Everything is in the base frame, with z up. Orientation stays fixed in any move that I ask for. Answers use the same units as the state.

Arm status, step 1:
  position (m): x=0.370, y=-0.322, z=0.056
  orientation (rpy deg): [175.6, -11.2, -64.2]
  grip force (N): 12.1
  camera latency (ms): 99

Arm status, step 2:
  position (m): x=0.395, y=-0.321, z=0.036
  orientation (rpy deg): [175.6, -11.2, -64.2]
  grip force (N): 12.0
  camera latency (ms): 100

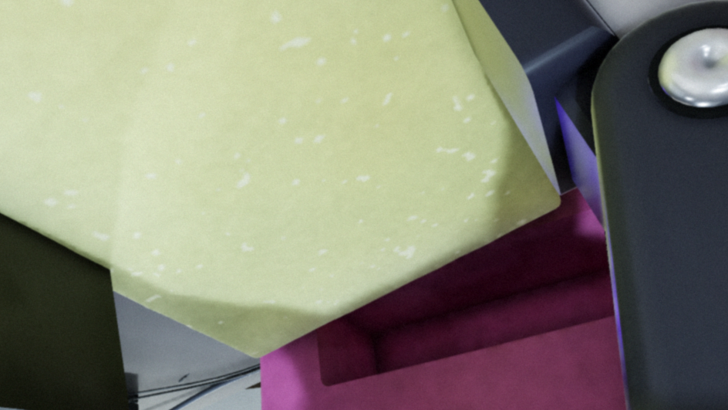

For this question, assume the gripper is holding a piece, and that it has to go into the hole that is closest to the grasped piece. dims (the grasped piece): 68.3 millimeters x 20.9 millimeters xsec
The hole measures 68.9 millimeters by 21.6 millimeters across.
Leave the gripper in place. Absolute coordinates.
x=0.395, y=-0.321, z=0.036
